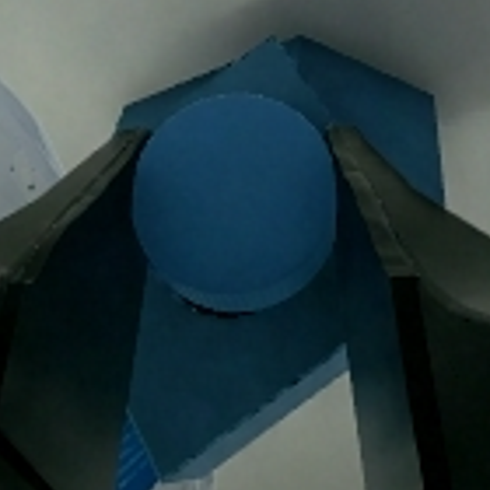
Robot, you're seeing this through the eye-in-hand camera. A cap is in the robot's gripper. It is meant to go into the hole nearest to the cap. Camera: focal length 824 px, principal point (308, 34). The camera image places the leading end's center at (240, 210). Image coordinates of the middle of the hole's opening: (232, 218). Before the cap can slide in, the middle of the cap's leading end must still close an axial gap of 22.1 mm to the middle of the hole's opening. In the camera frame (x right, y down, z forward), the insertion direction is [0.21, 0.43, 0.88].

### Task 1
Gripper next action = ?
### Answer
Tilt the cap's tail end 10.6° left and 3.4° toward the bottom of the picture, pivoting on its leading end. Move the cap 8 mm left and 4 mm toward the top of the picture. Then slide it straight in.

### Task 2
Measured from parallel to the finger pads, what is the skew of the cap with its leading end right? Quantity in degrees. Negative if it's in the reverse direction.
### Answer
+2.4

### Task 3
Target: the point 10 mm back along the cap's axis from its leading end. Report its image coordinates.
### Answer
(234, 190)

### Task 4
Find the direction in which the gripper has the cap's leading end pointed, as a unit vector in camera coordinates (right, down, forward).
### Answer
[0.03, 0.49, 0.87]

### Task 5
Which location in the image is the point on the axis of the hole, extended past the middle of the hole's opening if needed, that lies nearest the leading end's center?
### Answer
(194, 188)

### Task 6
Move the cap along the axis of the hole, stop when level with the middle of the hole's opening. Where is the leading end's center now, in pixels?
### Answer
(274, 238)

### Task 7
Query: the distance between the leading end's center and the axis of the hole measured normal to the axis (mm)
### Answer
9 mm
